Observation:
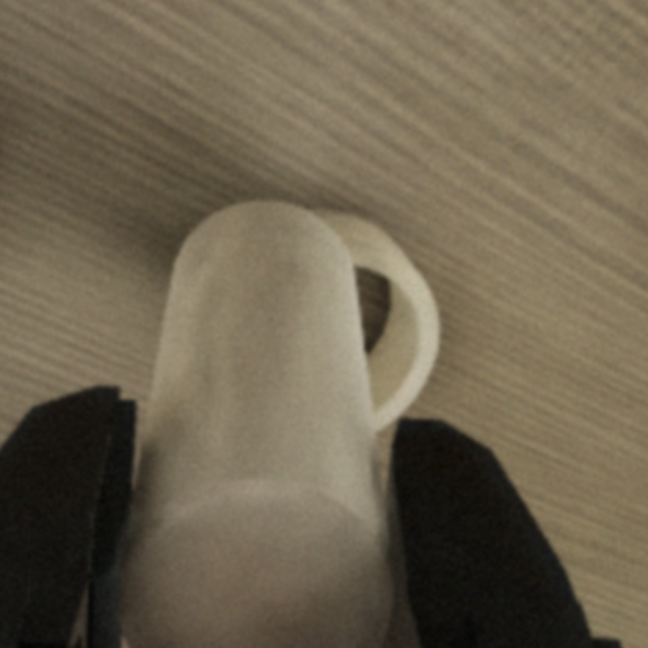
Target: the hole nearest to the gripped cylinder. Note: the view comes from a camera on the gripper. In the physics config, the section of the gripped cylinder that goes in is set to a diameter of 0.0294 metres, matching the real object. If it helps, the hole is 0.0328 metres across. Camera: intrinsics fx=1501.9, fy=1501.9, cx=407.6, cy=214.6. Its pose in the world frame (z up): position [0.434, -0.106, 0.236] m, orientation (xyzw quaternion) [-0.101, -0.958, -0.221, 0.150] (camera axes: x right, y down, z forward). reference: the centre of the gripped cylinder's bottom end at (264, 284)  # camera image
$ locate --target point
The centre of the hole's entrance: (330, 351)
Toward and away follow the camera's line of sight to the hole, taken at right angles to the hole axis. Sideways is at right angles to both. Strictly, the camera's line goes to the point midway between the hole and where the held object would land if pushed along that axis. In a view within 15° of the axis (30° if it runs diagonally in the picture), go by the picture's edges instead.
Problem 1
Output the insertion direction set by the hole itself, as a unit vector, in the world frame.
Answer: [0.00, 0.00, -1.00]
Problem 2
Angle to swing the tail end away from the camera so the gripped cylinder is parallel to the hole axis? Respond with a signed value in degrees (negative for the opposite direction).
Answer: 11.1
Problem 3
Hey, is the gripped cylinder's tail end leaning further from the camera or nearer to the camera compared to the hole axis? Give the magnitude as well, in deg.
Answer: nearer, 11.1°
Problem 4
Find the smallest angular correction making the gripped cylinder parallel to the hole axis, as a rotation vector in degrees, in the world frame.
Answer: [-7, -14, 0]
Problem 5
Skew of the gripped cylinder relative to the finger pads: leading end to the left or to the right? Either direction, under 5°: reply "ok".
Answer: ok
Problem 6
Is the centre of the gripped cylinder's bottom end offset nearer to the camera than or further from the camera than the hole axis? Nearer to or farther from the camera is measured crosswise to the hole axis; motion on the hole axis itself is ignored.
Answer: nearer
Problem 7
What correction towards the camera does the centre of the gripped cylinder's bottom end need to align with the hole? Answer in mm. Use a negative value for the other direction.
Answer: -23.3
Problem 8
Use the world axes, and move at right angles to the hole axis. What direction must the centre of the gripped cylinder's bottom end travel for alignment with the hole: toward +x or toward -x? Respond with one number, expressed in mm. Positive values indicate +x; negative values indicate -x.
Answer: -10.5
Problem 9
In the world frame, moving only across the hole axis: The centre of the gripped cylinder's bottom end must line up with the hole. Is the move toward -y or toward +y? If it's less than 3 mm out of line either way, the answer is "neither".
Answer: +y
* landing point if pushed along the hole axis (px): (251, 262)
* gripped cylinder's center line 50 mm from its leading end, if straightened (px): (358, 446)
